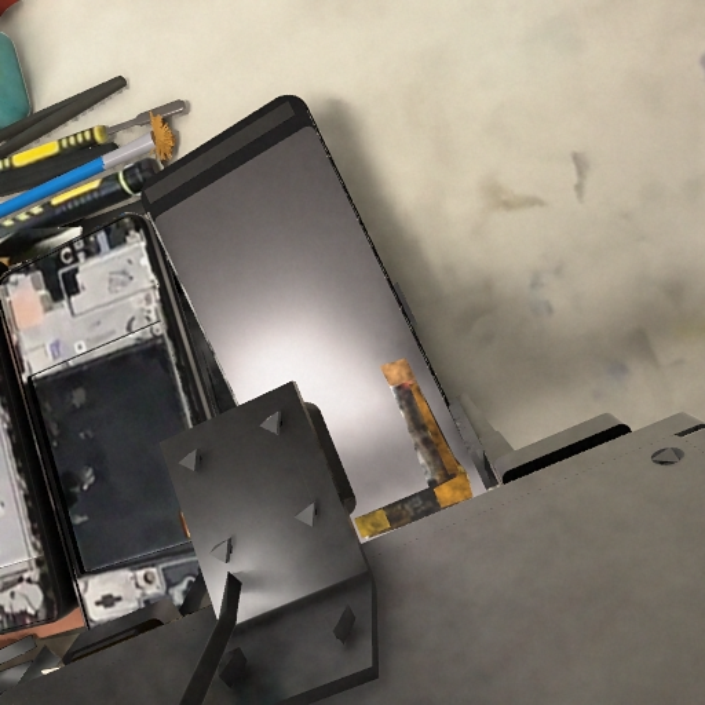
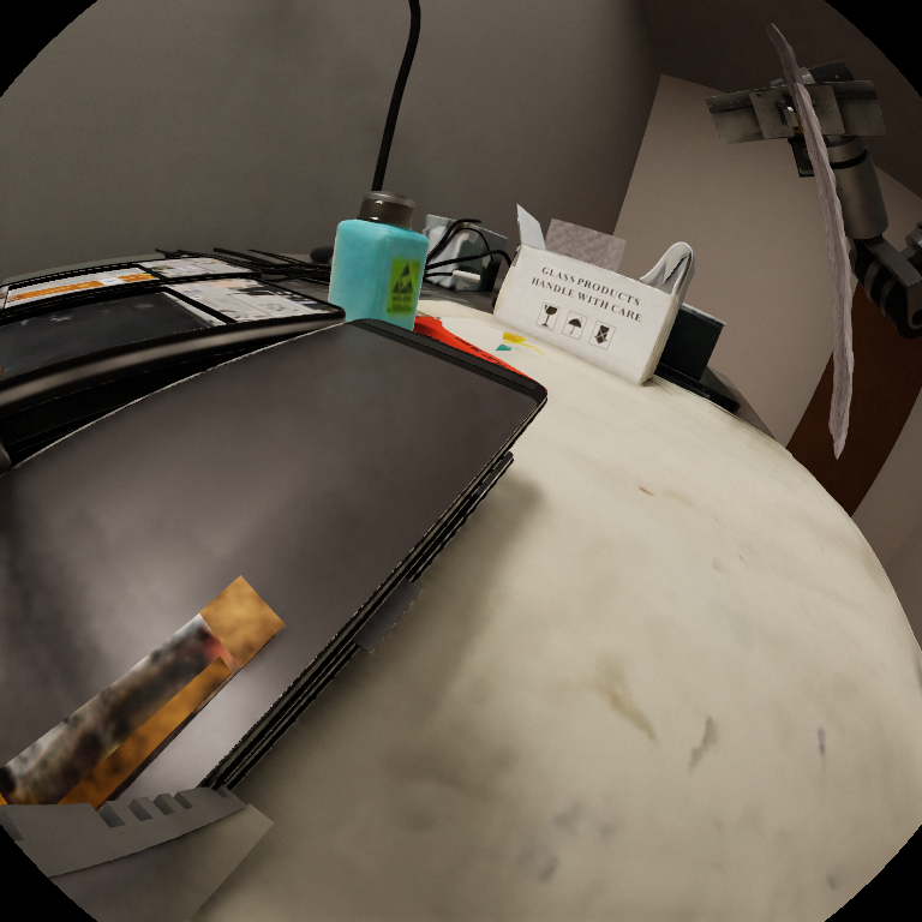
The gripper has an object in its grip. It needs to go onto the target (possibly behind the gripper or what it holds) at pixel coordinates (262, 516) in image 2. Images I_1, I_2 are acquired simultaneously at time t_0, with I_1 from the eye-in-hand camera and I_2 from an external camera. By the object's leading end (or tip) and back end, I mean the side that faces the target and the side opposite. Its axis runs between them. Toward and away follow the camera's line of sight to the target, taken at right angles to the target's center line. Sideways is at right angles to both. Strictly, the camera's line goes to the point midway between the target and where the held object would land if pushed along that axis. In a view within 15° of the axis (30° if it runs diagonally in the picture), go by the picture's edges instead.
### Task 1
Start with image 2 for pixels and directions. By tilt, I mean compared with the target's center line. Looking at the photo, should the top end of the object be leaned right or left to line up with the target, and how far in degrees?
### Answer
Right, 4°
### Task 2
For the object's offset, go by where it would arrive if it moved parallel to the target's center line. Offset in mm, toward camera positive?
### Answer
-3.5 mm
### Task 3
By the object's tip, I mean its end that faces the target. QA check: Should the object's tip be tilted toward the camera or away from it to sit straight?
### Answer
The tip should be tilted 4° toward the camera.
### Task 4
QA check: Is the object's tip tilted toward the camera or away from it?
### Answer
The tip is tilted 4° away from the camera.
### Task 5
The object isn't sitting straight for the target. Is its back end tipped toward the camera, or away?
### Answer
Toward
